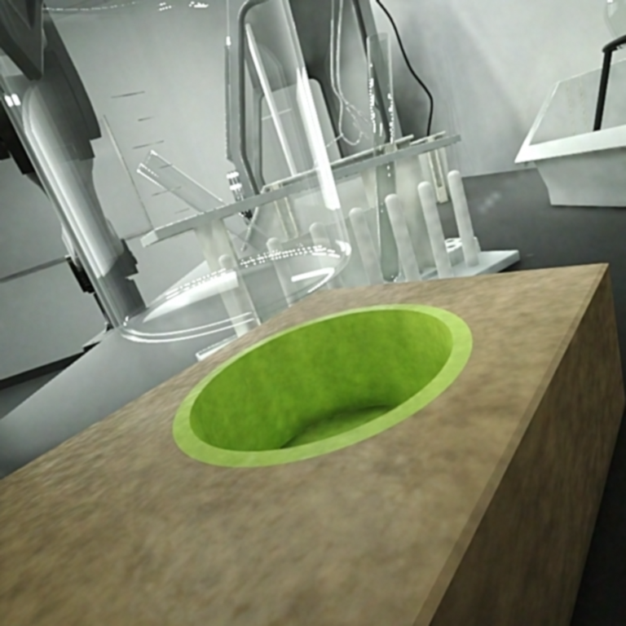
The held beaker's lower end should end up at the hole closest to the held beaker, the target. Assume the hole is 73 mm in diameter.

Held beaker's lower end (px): (239, 289)
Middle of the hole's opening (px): (316, 363)
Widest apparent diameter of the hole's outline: 277 px
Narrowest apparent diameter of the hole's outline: 113 px
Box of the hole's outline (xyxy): [189, 309, 452, 451]
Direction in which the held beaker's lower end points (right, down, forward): [0.28, 0.90, 0.34]
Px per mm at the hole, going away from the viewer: 1.4
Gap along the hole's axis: 23.5 mm
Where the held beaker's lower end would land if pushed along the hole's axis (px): (266, 358)

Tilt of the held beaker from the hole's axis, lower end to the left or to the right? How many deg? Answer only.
Left, 1.3°

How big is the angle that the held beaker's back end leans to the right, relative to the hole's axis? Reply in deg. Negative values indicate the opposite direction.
1.3

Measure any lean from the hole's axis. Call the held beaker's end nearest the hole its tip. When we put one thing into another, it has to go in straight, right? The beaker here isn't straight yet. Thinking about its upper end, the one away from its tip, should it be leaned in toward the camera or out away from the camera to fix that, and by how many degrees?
Out away from the camera, 3.9 degrees.

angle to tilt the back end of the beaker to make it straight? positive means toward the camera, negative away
-3.9°

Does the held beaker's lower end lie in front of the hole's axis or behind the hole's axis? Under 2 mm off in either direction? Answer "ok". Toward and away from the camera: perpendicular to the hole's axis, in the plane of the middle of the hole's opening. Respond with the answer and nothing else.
Behind
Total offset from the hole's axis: 23.1 mm
